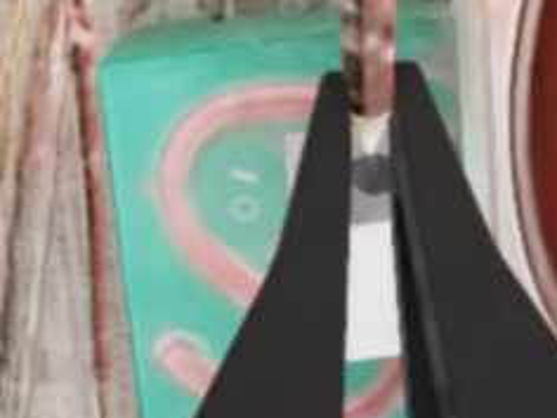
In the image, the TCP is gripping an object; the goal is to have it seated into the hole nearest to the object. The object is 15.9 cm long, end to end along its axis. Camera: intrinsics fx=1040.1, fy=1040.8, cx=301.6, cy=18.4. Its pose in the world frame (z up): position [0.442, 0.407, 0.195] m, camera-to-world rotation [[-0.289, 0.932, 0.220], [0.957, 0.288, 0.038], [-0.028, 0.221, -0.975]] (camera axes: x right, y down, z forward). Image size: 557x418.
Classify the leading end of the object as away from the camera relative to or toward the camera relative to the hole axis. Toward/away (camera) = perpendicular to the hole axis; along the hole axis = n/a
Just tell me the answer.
Toward
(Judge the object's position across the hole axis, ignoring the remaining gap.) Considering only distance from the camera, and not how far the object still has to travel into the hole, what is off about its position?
It is too close to the camera
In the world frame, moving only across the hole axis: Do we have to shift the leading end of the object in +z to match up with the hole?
No
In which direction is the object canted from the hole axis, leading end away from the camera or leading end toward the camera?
Away
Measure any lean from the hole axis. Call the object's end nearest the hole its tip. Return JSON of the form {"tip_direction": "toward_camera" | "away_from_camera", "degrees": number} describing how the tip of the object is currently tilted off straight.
{"tip_direction": "away_from_camera", "degrees": 2}
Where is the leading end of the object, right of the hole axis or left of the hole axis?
Left
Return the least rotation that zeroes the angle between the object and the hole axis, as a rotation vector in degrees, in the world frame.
[0, -2, -1]
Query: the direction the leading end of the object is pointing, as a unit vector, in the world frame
[0.81, 0.29, -0.52]
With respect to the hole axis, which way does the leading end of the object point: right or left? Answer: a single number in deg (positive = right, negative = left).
+1
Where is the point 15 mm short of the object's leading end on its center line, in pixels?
(369, 82)
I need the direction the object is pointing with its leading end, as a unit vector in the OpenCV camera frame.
[0.06, 0.72, 0.69]
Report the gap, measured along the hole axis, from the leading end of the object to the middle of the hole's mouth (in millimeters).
16.8
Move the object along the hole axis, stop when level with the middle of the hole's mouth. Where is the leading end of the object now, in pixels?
(370, 226)
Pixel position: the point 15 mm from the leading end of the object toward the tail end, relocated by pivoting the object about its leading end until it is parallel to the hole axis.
(371, 79)
